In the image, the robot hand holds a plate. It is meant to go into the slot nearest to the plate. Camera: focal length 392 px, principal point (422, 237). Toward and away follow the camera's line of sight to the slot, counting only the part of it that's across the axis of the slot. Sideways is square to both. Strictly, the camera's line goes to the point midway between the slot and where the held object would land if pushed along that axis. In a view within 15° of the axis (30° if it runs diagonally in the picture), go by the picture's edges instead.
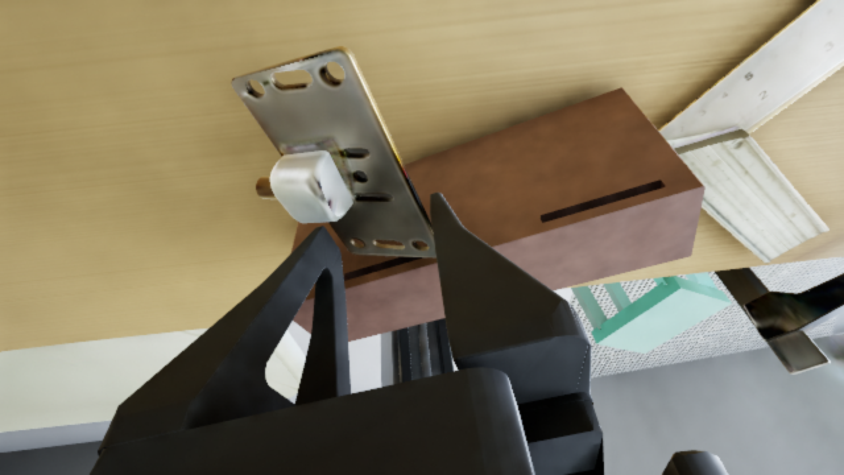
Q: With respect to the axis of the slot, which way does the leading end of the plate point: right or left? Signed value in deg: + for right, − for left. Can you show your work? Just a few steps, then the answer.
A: Leading end at (395, 255)
50 mm back along its center line: (330, 142)
If it were straight, that would be at (319, 148)
The difference has a component of 12.9 px right
At about 3.69 px/mm, that's 12.9 / 3.69 = 3.5 mm
Its tail end leans asin(3.5 / 50) = 4° that way, so its leading end points left
=> -4

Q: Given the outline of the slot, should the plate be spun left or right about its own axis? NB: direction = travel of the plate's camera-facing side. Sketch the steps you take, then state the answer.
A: Across its leading end, its midline runs from (353, 253) to (441, 258)
Matched to the slot, that would run from (349, 267) to (443, 243)
So it's rolled about 21° left
=> Right

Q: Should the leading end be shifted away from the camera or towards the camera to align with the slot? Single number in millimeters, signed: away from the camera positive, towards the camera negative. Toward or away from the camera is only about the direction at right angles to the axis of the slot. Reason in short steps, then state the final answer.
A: Leading end at (395, 255), slot at (390, 263)
Gap along the axis ≈ 10.0 mm
Pushed straight in, it lands at (405, 271)
Its miss has a component of 15.3 px towards the camera
Scale that way ≈ 1.88 px/mm
Offset = 15.3 / 1.88 = 8.1 mm
=> 8.1

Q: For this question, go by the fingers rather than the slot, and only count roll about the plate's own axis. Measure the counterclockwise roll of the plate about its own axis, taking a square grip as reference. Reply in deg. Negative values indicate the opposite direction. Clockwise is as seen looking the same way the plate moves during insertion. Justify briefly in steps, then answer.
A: Across its leading end, its midline runs from (353, 253) to (441, 258)
Square in the fingers, that would run from (349, 268) to (442, 242)
So it's rolled about 23° clockwise
=> -23

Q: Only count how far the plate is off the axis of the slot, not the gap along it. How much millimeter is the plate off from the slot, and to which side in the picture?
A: 3.2 mm to the right

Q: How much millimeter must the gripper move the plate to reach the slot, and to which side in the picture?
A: 3.2 mm to the left

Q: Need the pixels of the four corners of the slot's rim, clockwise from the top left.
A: (344, 273), (438, 245), (439, 253), (343, 281)

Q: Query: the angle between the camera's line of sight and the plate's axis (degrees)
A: 45
